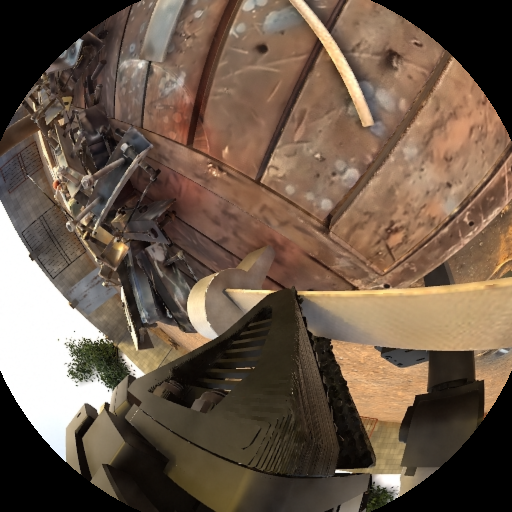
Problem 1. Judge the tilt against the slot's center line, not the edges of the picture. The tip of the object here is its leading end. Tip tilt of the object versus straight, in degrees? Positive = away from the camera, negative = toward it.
+7°

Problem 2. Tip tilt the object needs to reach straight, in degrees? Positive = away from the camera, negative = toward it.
-7°

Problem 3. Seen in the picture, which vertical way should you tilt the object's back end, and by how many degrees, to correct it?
Up, 9°

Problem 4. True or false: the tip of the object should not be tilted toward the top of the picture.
True

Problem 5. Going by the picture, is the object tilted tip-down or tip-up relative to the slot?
tip-up

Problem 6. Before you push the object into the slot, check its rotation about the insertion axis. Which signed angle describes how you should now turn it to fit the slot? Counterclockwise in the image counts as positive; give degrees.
+5°
